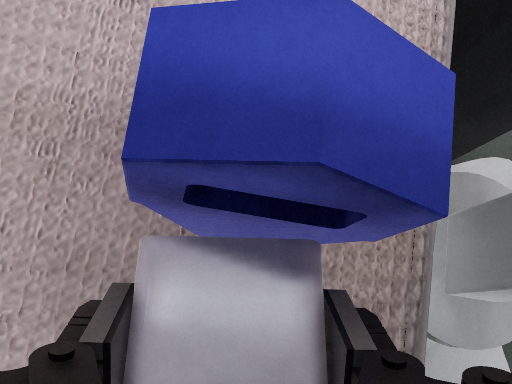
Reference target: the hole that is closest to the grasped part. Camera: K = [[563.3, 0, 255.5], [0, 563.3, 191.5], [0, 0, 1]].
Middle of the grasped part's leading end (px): (230, 256)
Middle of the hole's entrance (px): (271, 208)
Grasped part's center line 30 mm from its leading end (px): (227, 363)
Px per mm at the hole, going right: 3.5
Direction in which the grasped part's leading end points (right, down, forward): [0.01, -0.88, 0.48]
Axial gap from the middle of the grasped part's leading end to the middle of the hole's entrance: 14.8 mm
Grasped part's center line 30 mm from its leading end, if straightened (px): (214, 364)
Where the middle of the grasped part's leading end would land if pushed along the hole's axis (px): (237, 206)

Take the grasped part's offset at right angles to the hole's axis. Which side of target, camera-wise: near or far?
Far.

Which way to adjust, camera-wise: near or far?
Near.

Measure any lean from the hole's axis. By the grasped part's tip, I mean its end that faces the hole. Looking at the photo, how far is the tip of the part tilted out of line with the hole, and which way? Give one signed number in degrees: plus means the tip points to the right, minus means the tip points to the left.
-6°

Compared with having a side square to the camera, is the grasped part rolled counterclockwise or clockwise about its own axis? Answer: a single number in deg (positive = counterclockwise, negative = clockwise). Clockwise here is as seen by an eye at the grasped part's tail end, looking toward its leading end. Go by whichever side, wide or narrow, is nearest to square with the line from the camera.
1

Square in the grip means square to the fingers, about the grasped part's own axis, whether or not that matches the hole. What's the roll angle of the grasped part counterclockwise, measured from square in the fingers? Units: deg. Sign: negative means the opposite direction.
1

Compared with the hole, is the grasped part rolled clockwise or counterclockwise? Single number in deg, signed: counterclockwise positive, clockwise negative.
9

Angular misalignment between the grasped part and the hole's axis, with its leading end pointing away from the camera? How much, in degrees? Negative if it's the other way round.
15
